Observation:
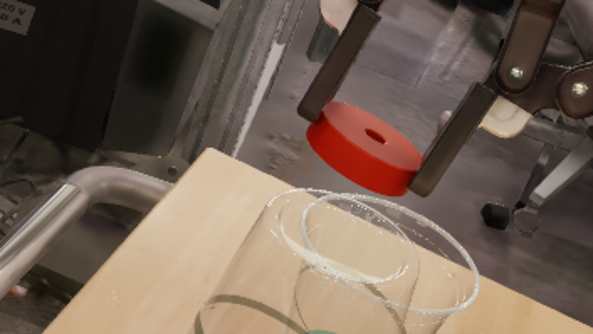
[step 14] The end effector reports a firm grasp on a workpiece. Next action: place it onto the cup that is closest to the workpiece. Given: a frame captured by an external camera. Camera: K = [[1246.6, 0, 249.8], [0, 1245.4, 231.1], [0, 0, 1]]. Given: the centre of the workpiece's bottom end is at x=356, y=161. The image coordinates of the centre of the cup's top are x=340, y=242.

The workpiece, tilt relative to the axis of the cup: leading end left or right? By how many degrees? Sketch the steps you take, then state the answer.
Leading end at x=356, y=161
10 mm back along its center line: x=373, y=135
If it were straight, that would be at x=368, y=134
The difference has a component of 4.6 px right
At about 3.26 px/mm, that's 4.6 / 3.26 = 1.4 mm
Its top leans asin(1.4 / 10) = 8° that way, so its leading end points left
So: Left, 8 degrees

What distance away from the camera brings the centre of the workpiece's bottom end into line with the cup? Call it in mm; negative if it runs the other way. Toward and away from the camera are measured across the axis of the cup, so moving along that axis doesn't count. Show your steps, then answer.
Leading end at x=356, y=161, cup at x=340, y=242
Gap along the axis ≈ 19.7 mm
Pushed straight on, it lands at x=334, y=212
Its miss has a component of 25.0 px away from the camera
Scale that way ≈ 1.57 px/mm
Offset = 25.0 / 1.57 = 15.9 mm
So: -15.9

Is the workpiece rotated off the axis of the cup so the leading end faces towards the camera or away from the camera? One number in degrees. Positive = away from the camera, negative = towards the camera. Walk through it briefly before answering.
If it were straight, the workpiece would be seen about 64° from end-on
It's seen about 71° from end-on
Its top leans 71 - 64 = 7° away from the camera, so its leading end points towards the camera
So: -7

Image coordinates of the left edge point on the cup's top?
x=279, y=215

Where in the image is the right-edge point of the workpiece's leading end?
x=407, y=192

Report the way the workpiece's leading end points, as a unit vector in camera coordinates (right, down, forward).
[-0.48, 0.78, 0.41]

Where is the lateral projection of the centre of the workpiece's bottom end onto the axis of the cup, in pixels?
x=364, y=190

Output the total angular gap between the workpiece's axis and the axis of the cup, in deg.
11 degrees
